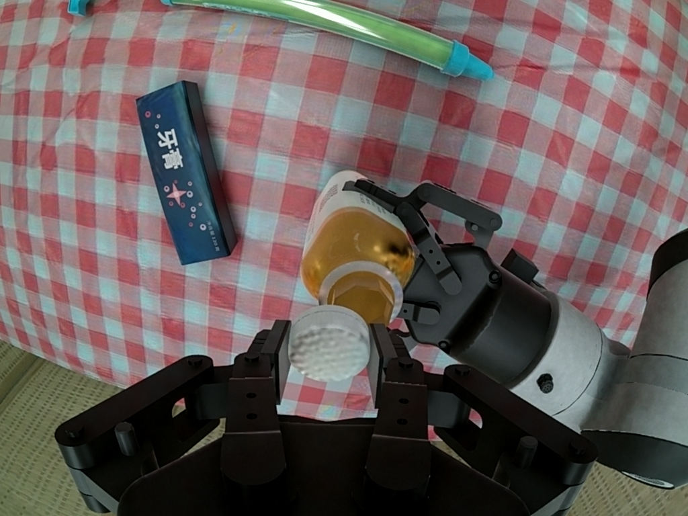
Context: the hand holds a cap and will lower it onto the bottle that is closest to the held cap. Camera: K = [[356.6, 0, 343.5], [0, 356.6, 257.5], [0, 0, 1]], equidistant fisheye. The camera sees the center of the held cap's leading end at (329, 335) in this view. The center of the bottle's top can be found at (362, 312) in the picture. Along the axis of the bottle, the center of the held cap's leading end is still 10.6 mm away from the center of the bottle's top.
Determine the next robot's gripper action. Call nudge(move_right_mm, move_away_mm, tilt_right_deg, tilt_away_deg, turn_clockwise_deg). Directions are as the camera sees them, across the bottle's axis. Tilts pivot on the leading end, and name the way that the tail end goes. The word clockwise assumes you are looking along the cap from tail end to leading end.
nudge(15.3, -4.9, 0, -5, 0)
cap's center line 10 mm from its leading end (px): (329, 351)
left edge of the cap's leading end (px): (290, 336)
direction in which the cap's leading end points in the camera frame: [-0.01, -0.50, 0.87]
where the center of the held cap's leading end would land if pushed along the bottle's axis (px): (330, 322)
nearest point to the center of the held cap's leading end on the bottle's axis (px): (363, 325)
